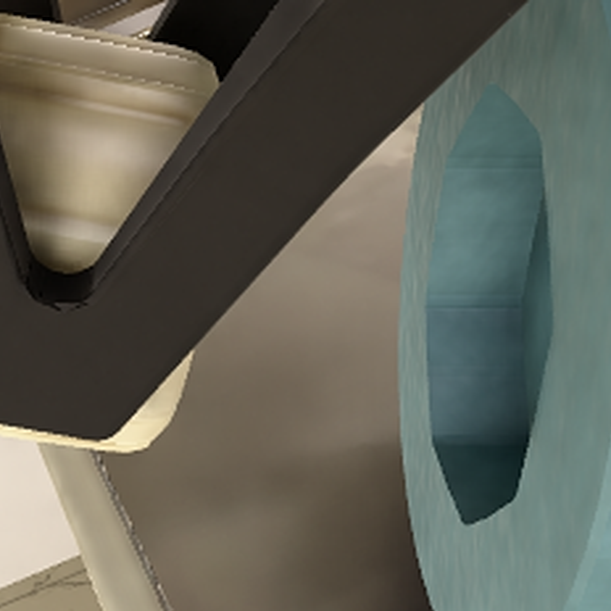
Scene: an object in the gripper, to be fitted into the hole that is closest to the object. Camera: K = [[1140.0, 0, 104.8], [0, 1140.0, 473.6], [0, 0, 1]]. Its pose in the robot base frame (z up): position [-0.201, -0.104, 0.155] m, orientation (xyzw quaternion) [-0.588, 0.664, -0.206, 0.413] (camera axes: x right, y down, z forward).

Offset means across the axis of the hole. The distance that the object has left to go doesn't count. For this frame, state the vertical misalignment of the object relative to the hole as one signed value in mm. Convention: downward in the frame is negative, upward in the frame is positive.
+4.8 mm

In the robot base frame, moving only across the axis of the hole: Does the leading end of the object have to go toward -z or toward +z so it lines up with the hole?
-z

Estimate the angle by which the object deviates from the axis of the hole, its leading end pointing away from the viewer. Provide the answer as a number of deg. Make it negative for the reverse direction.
5

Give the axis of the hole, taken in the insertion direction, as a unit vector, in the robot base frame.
[0.00, -0.96, -0.29]

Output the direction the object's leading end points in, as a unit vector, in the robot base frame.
[0.00, -0.89, -0.46]

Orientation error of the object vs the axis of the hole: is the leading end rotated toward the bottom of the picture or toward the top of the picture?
Down

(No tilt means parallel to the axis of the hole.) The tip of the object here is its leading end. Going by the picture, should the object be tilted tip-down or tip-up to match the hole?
tip-up

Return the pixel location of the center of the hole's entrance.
[477, 312]

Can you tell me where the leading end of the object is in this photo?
[190, 263]

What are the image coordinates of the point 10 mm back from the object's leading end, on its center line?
[90, 247]

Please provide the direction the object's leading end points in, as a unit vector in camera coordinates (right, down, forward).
[0.99, 0.15, 0.08]

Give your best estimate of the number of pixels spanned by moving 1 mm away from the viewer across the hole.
2.9

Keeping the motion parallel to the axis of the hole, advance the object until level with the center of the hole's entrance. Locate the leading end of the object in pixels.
[478, 262]

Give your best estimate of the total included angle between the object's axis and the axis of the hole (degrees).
11°

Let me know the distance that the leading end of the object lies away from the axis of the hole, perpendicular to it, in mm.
4.8 mm
